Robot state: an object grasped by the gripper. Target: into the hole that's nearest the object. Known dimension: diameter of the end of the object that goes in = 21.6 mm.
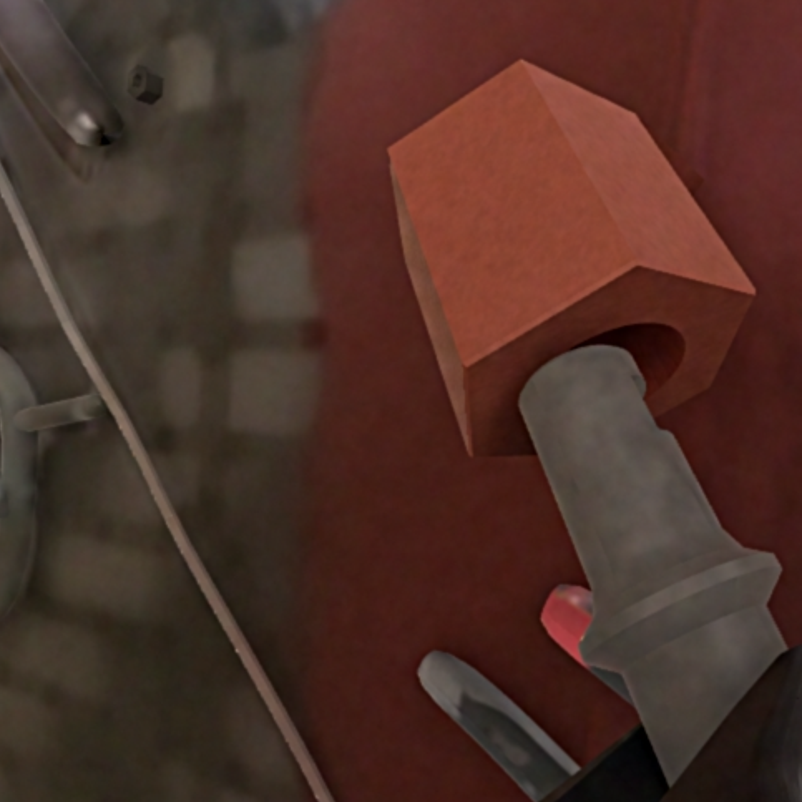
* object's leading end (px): x=574, y=379
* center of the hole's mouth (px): x=608, y=378
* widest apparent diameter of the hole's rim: 170 px
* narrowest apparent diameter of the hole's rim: 80 px
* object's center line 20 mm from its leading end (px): x=636, y=513
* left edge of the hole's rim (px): x=531, y=415
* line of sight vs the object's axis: 61°
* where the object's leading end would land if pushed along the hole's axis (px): x=569, y=367

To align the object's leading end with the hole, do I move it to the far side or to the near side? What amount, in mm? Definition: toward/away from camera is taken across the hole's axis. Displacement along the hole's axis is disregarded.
8 mm to the far side

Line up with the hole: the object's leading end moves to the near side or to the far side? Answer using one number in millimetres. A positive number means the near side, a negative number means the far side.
-8

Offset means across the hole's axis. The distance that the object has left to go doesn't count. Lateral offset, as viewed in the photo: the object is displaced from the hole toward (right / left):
Left

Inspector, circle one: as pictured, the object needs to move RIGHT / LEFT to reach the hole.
Right
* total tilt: 1°
